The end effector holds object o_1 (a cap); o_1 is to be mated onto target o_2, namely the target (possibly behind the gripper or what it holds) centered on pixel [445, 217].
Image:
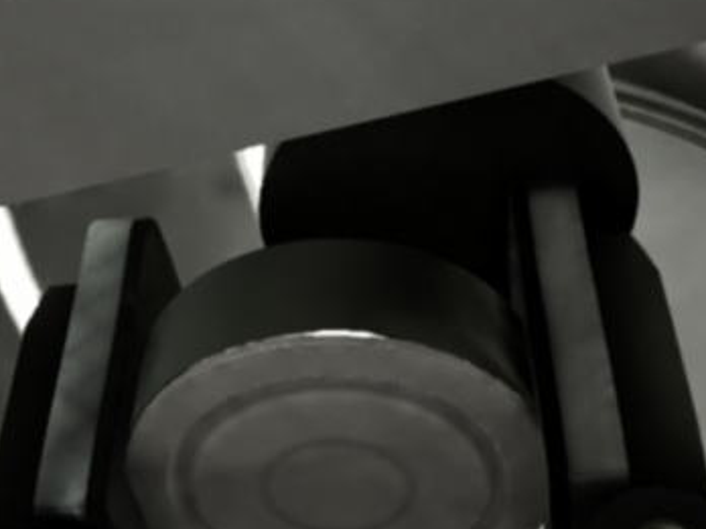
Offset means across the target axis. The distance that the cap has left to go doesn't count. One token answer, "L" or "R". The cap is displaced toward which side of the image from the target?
L
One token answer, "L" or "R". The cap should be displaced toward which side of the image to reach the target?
R
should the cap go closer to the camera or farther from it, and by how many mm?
closer to the camera, 8.3 mm
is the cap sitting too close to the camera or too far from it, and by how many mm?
too far from the camera, 8.3 mm
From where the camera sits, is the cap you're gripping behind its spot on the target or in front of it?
Behind
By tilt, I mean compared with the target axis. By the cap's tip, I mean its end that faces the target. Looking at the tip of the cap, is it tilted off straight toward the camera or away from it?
Away
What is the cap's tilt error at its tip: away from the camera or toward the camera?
The tip is off by 2° away from the camera.
